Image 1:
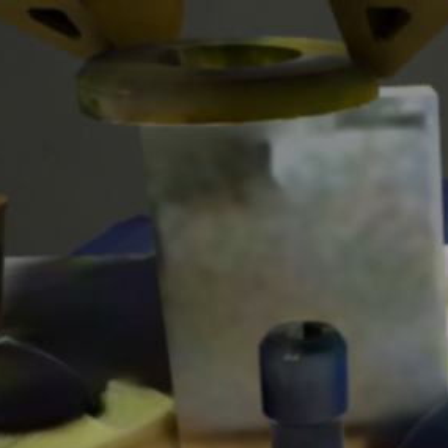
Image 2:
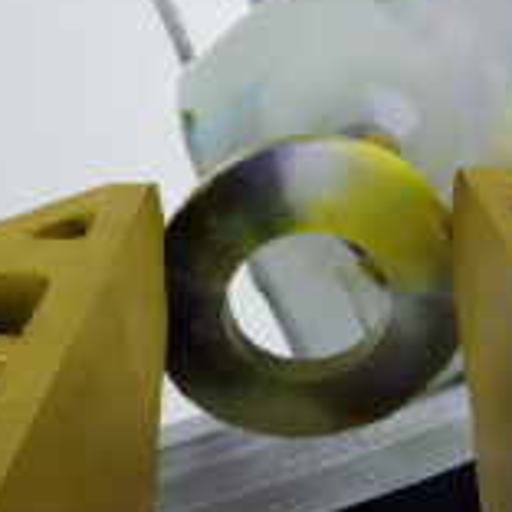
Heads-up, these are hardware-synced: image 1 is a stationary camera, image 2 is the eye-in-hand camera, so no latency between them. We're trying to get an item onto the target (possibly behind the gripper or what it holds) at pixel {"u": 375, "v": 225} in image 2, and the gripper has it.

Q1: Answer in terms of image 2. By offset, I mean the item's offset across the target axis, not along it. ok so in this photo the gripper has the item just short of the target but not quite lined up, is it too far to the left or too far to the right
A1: too far to the left

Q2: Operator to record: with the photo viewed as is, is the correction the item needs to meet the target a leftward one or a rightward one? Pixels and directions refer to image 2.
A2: Rightward

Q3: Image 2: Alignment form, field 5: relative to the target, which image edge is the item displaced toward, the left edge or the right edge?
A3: Left edge

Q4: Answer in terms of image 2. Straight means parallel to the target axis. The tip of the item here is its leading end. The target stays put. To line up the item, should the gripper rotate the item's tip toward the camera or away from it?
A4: Rotate the tip 2° away from the camera.

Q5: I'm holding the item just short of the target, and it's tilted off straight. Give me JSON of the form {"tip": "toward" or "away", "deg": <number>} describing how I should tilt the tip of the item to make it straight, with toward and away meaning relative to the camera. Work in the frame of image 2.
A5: {"tip": "away", "deg": 2}

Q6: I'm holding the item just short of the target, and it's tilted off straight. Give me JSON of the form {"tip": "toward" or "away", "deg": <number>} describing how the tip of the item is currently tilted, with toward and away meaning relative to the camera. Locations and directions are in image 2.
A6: {"tip": "toward", "deg": 2}

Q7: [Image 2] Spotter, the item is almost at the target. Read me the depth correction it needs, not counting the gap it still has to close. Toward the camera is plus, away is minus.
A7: -3 mm

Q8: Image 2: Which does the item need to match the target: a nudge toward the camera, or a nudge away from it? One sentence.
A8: It needs a nudge away from the camera.
